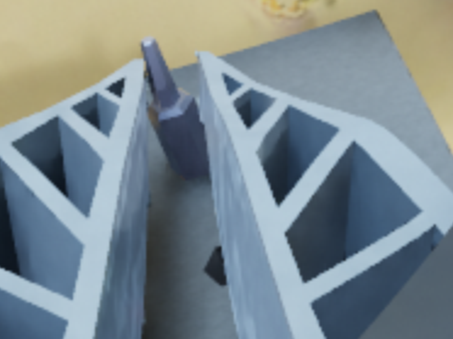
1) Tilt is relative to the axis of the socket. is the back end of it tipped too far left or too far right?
left
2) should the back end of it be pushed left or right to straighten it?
right
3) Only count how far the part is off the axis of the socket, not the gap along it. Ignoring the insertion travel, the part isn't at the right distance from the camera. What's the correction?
Bring it closer to the camera.
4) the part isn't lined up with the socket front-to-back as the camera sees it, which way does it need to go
forward, toward the camera
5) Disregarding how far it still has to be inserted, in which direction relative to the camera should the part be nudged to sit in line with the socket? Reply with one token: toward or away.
toward
